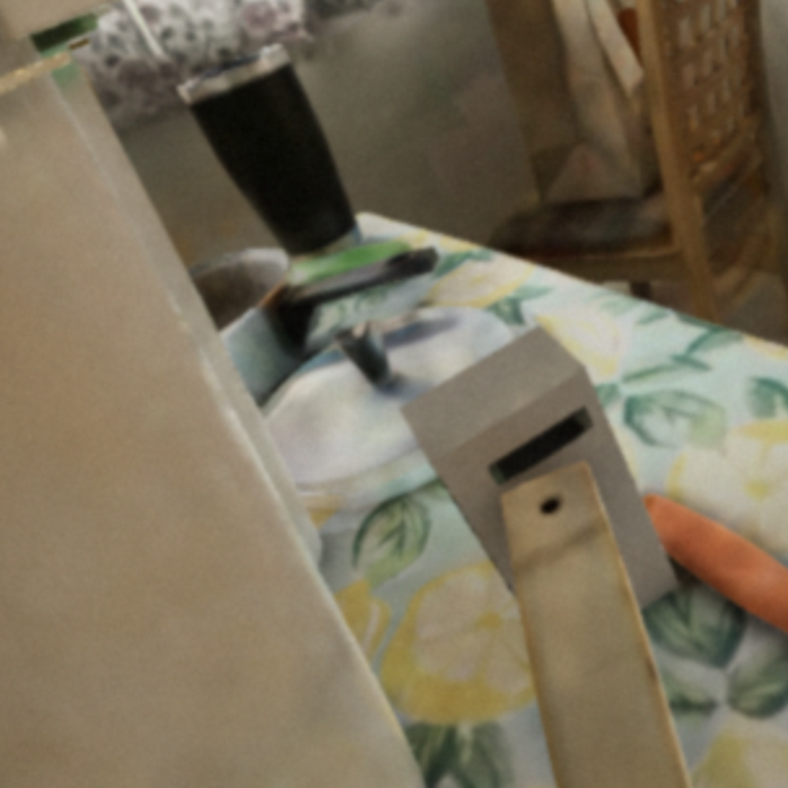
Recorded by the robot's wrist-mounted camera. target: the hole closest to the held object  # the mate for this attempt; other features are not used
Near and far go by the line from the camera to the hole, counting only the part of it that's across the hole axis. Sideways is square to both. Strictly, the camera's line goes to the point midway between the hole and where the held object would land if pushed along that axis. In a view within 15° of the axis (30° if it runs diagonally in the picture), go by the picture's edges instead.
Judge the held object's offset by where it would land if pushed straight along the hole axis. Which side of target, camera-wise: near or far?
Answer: Far.
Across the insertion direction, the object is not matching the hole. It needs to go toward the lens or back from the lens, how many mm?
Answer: Toward the lens, 5.4 mm.
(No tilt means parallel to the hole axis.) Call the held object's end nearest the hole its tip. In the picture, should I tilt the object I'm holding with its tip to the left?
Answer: Yes
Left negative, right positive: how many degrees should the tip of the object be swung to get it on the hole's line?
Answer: -15°
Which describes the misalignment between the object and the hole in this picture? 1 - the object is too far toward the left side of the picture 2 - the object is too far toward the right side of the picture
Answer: 1
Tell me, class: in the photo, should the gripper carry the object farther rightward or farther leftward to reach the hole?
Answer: It should carry it farther rightward.
